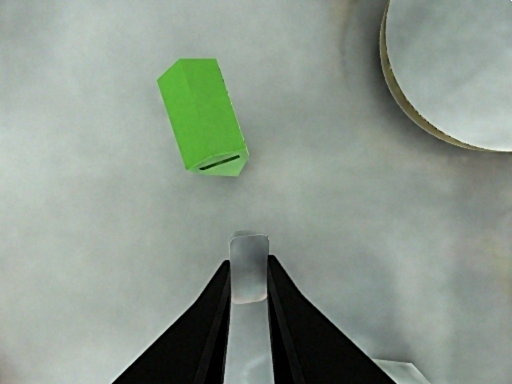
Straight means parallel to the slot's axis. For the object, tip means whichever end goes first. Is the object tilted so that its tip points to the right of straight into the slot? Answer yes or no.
yes
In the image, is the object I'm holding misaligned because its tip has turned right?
Yes
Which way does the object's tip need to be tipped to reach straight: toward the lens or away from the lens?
Away from the lens, by 24°.
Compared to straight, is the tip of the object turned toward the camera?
Yes
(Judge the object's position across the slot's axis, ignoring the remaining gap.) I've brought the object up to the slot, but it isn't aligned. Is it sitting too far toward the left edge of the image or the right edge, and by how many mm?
The right edge, 2.2 mm
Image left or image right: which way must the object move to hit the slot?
Image left
